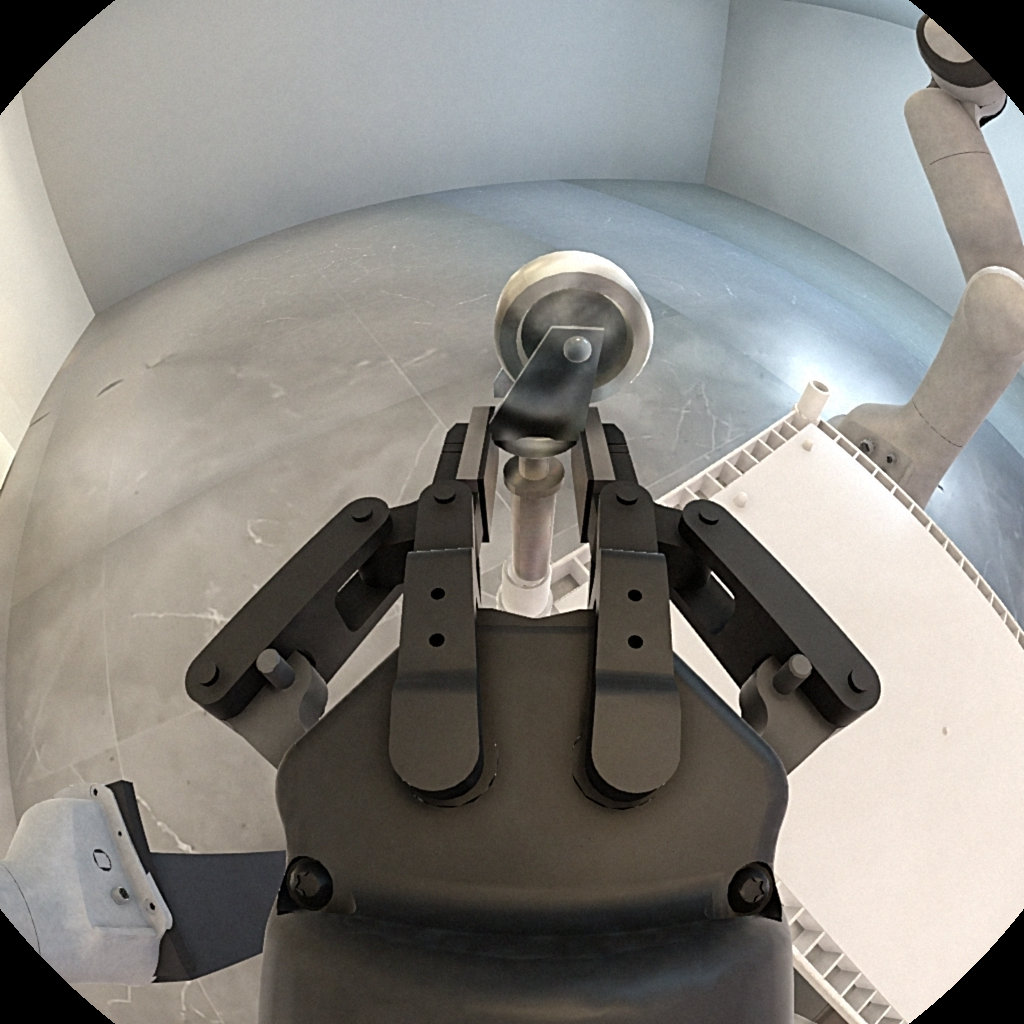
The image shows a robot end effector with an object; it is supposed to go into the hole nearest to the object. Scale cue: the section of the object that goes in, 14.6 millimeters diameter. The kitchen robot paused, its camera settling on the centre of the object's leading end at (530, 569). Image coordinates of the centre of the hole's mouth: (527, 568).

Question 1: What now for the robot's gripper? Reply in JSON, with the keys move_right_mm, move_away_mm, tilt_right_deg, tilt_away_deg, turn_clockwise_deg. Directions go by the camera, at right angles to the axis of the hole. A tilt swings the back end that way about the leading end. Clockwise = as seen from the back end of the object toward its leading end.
{"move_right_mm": -1.6, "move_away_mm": 1.6, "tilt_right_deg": 1, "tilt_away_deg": -4, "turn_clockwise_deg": 0}
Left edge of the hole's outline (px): (508, 567)
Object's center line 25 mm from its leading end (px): (533, 529)
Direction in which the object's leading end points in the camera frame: [0.00, 0.67, 0.74]
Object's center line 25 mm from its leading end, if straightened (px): (534, 533)
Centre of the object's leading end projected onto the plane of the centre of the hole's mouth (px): (530, 572)
